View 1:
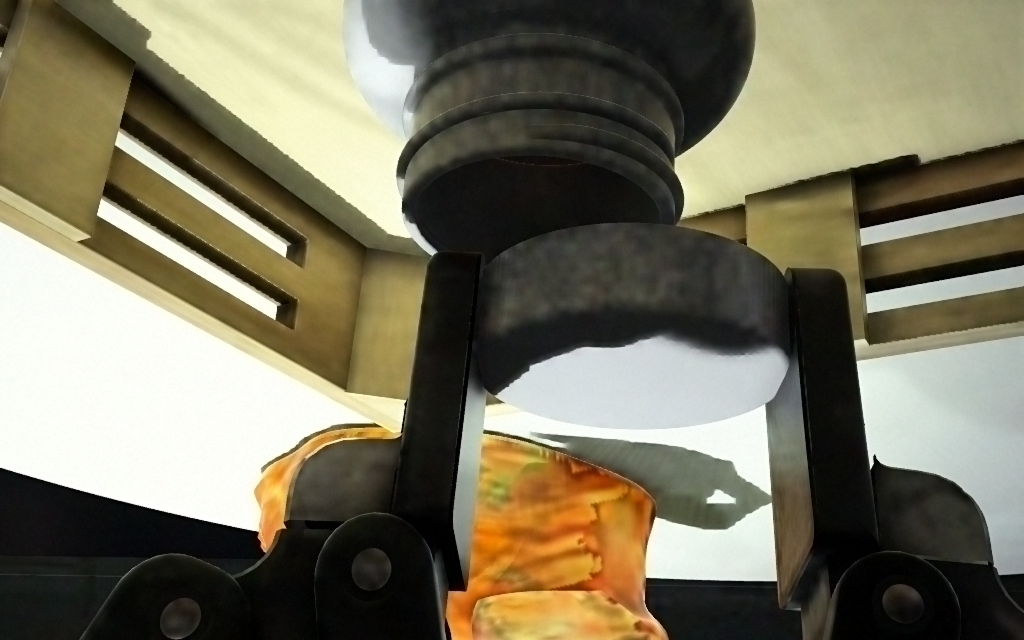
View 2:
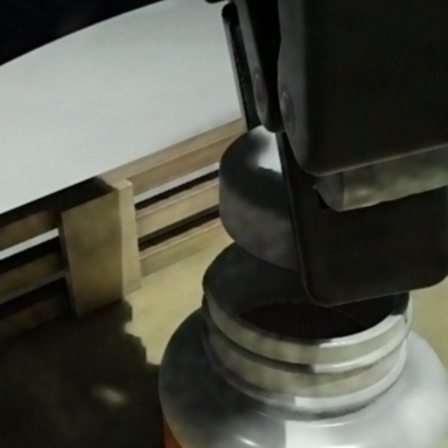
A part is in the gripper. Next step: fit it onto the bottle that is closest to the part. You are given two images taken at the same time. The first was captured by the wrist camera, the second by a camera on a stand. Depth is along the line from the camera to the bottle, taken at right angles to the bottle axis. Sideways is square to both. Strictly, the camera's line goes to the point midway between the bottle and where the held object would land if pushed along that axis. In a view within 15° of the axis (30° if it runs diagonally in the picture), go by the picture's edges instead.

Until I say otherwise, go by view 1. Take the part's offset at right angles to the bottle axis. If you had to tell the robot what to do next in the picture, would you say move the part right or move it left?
I'd say move it left.
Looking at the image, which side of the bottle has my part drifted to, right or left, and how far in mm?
Right, 12 mm
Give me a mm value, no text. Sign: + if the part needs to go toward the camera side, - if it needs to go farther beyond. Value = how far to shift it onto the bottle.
7
